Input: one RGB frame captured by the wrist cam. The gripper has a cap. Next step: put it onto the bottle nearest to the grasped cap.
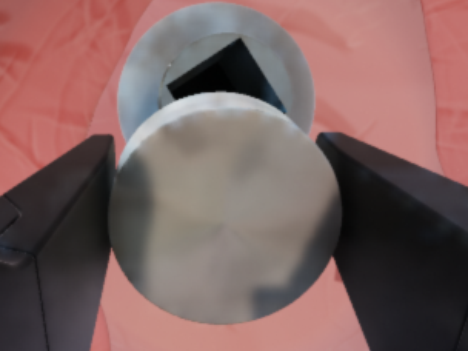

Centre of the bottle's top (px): (226, 98)
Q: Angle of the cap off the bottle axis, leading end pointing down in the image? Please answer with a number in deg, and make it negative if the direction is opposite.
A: -12.2
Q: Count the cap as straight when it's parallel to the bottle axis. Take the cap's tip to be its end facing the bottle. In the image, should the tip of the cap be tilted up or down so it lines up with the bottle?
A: down
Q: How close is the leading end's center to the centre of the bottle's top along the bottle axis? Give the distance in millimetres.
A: Can't tell exactly from nearly end-on: probably 22 to 37 mm. A side view would help.
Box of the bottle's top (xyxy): [161, 32, 291, 163]
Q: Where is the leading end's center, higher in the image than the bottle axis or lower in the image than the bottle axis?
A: Lower
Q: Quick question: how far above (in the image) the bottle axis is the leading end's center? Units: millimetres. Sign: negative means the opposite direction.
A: -19.3
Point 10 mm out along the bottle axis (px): (231, 96)
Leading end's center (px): (216, 194)
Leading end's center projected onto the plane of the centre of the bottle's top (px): (205, 179)
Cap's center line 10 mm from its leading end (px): (222, 213)
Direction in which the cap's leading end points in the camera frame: [0.00, -0.28, 0.96]
